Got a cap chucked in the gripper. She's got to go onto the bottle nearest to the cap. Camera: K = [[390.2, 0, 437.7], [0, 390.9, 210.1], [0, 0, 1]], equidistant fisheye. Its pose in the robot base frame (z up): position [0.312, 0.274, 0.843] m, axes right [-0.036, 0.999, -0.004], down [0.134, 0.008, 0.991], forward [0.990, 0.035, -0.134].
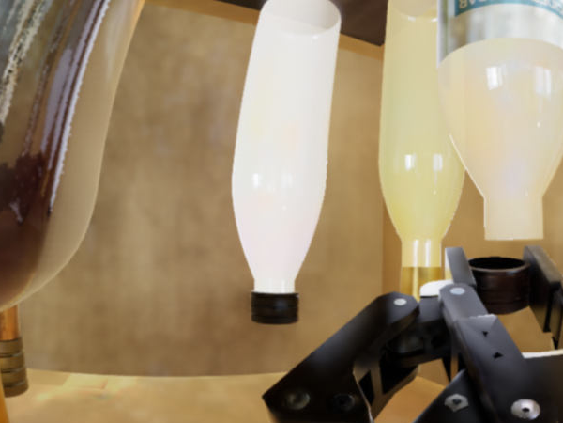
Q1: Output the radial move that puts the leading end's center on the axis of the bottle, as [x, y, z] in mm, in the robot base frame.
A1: [1.4, 8.3, 0.0]

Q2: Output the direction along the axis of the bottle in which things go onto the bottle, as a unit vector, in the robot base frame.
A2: [0.00, 0.00, -1.00]

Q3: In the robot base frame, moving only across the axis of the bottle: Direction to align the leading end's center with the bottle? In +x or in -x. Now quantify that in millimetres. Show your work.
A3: Move right ≈ 7.9 mm, along [-0.21, 0.98, 0.00]
Move away from the camera ≈ 3.1 mm, along [0.98, 0.21, 0.00]
x: 7.9 × -0.21 + 3.1 × 0.98 = 1.4 mm
So: +x, 1.4 mm

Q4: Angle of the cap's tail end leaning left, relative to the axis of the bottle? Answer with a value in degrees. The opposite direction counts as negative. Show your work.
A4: Leading end at (495, 262)
10 mm back along its center line: (495, 285)
If it were straight, that would be at (495, 286)
The difference has a component of 0.5 px left
At about 2.38 px/mm, that's 0.5 / 2.38 = 0.2 mm
Its tail end leans asin(0.2 / 10) = 1° that way, so its leading end points right
So: +1

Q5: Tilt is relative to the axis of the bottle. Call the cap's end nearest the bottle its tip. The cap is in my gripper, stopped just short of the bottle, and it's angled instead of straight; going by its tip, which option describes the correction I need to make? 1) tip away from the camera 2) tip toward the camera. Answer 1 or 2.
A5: 1

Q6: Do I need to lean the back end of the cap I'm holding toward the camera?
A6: Yes.

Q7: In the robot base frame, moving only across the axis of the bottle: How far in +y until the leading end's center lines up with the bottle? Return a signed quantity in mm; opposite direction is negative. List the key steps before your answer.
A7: Move right ≈ 7.9 mm, along [-0.21, 0.98, 0.00]
Move away from the camera ≈ 3.1 mm, along [0.98, 0.21, 0.00]
y: 7.9 × 0.98 + 3.1 × 0.21 = 8.4 mm
So: +8.4
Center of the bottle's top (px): (514, 239)
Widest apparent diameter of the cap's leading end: 71 px
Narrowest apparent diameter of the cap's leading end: 15 px
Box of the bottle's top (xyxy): [485, 237, 543, 240]
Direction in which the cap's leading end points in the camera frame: [-0.01, -1.00, -0.08]
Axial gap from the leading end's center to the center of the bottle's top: 9.9 mm
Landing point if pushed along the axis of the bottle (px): (495, 239)
